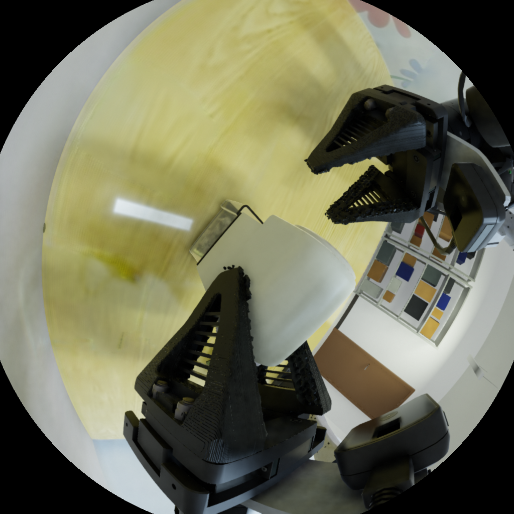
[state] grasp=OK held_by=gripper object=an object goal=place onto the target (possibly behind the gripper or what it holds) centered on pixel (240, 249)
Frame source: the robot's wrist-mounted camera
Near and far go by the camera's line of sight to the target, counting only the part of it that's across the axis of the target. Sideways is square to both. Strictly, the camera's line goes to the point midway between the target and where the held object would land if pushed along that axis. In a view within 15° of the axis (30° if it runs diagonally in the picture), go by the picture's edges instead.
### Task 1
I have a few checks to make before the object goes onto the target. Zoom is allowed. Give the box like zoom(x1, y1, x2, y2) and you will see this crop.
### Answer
zoom(110, 140, 370, 400)
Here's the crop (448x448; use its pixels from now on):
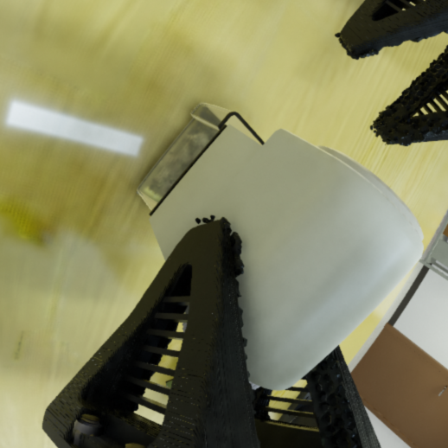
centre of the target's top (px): (225, 188)
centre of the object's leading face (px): (225, 200)
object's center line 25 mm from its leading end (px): (252, 230)
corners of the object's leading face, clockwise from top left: (226, 122), (293, 186), (226, 261), (147, 216)
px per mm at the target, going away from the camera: 1.7
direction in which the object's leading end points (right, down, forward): [-0.45, -0.45, 0.77]
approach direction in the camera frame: [-0.57, -0.43, 0.70]
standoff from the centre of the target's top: 8.8 mm
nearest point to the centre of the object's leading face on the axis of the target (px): (235, 196)
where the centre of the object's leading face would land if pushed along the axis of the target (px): (215, 191)

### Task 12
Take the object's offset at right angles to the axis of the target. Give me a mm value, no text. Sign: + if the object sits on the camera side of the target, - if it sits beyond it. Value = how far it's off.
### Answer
2.9

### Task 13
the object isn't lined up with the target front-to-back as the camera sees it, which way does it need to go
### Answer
back, away from the camera

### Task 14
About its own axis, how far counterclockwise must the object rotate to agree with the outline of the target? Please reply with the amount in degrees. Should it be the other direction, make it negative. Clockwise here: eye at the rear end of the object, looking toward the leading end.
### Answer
-1

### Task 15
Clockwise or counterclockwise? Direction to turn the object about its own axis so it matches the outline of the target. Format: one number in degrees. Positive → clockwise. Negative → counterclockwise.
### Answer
1

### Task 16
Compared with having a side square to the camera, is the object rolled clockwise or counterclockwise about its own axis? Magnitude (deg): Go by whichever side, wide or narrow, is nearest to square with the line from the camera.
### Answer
10 degrees counterclockwise

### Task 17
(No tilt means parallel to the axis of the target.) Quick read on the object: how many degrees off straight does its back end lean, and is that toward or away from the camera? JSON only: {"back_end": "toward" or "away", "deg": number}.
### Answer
{"back_end": "toward", "deg": 6}

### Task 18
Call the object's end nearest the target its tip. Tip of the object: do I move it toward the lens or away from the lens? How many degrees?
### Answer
Toward the lens, 6°
